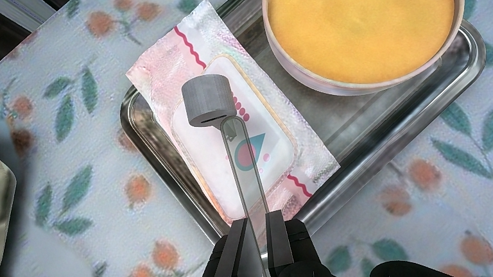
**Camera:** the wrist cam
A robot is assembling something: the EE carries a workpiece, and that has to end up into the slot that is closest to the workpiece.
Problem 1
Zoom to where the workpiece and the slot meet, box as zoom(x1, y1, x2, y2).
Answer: zoom(170, 70, 300, 200)
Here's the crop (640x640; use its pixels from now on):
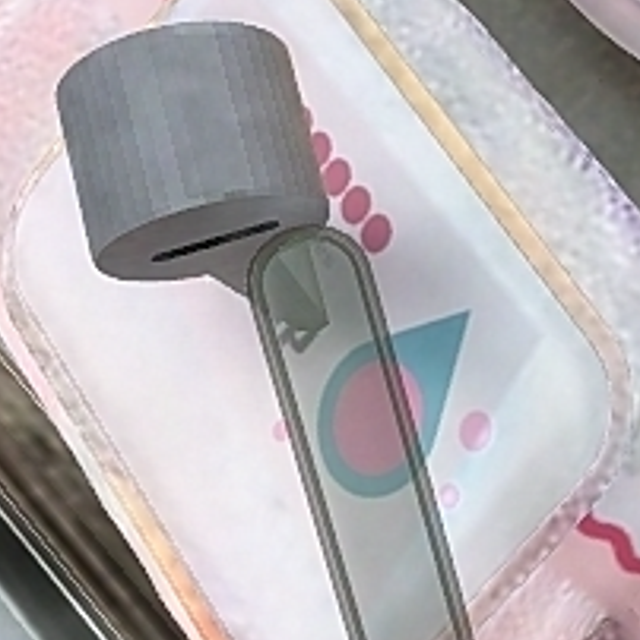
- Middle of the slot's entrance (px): [215, 241]
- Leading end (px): [293, 226]
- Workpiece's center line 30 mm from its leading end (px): [389, 564]
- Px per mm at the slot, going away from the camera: 3.5
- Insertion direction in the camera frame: [-0.26, -0.95, 0.17]
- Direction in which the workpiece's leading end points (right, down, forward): [-0.27, -0.96, -0.01]
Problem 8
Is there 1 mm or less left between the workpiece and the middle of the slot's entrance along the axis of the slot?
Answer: Yes
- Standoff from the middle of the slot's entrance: 0.5 mm
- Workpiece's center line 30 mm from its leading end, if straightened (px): [385, 574]
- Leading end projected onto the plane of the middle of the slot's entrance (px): [292, 221]
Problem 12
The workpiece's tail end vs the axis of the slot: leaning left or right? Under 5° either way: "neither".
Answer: neither
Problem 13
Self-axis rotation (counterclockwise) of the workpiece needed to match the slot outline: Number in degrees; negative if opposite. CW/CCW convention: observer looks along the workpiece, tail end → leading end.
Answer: 15
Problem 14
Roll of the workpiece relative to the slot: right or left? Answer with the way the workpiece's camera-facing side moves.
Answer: Right
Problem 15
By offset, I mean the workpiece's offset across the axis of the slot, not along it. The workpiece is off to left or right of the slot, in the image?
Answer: Right
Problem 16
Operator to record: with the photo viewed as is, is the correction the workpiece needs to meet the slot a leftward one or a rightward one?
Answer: Leftward
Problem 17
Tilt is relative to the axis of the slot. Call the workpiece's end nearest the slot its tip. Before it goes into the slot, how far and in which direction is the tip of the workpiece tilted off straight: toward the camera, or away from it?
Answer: 10° toward the camera
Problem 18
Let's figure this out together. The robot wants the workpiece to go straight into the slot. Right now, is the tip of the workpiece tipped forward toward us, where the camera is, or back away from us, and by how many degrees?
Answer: Forward toward us, 10 degrees.
